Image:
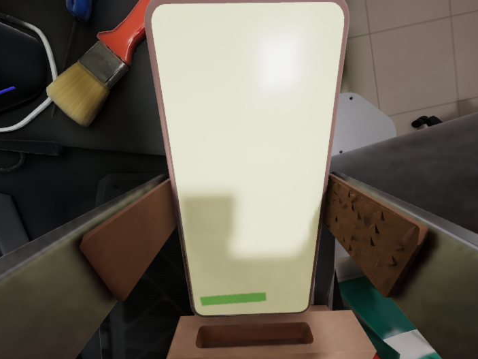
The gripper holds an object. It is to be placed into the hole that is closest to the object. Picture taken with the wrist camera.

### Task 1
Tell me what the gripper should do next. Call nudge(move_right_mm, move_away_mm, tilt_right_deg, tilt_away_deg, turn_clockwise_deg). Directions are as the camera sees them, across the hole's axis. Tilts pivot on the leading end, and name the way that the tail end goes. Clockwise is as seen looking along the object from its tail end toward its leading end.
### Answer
nudge(2.7, -2.4, 1, -5, -1)

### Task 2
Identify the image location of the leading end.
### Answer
[250, 311]

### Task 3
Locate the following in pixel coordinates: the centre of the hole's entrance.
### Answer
[254, 334]

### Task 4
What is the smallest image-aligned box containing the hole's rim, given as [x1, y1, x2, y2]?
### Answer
[194, 321, 315, 348]

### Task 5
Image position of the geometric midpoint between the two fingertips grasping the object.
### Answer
[249, 197]

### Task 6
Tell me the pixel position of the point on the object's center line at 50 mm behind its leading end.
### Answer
[250, 247]

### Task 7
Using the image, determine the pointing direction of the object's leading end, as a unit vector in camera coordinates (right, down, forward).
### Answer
[0.02, 0.95, 0.30]

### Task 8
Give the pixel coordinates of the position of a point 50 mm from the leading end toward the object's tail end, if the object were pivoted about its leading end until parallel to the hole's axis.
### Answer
[251, 252]

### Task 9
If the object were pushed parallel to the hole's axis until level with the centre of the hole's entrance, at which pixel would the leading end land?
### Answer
[250, 330]
